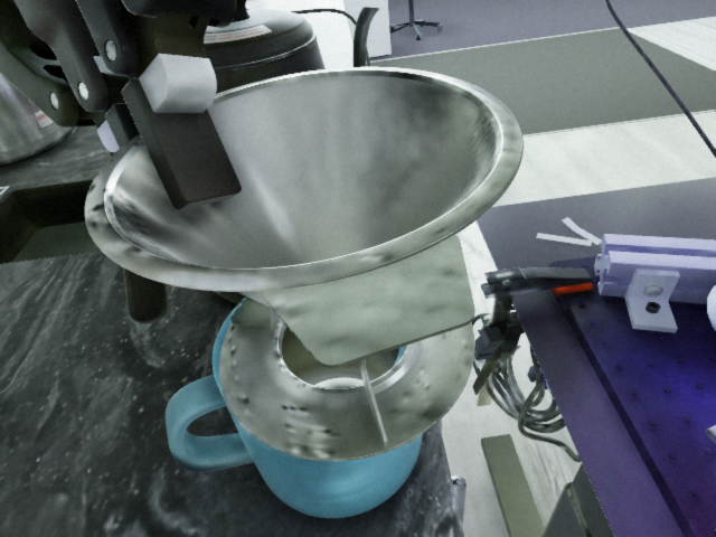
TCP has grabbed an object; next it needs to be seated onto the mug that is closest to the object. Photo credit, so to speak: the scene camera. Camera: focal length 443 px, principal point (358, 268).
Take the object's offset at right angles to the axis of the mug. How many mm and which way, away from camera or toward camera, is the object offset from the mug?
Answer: 8.1 mm toward the camera.

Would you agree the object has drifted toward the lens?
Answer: Yes

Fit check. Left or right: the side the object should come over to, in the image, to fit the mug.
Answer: Left
